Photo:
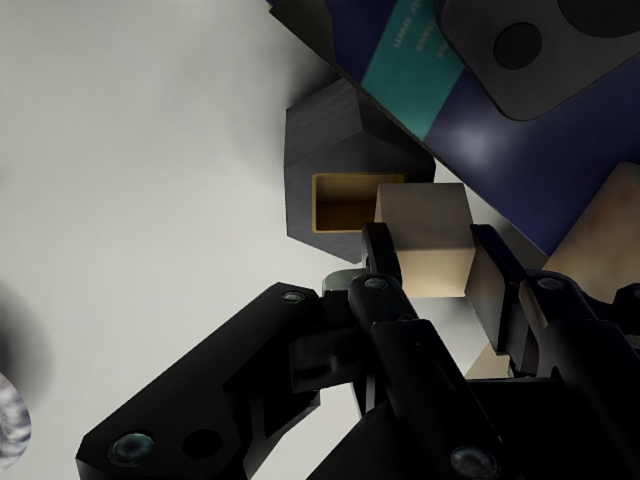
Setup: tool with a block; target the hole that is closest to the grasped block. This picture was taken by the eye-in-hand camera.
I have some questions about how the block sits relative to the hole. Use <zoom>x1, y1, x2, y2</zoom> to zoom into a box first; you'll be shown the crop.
<zoom>270, 70, 600, 400</zoom>
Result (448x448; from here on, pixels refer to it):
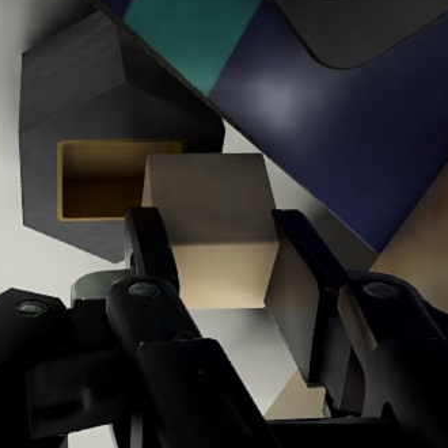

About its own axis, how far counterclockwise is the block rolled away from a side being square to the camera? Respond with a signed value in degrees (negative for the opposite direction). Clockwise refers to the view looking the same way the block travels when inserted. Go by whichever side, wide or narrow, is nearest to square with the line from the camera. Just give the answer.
-15.9

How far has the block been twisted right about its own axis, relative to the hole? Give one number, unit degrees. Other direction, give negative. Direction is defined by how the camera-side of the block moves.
0.4

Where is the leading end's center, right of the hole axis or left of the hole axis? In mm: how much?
Right, 19 mm

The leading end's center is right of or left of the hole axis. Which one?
Right

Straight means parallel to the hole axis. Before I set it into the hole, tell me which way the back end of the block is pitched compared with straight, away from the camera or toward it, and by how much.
Away from the camera by 5.6°
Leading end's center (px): x=198, y=186
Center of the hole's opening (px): x=119, y=181
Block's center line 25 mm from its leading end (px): x=215, y=264
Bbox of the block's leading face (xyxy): [139, 150, 263, 219]
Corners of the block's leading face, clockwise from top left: x=146, y=152, x=263, y=150, x=247, y=217, x=139, y=219
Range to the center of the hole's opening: 19.3 cm
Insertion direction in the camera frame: [-0.02, -0.64, 0.76]
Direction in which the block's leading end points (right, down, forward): [-0.03, -0.72, 0.70]
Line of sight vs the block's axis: 43.8°
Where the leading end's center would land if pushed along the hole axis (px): x=195, y=171
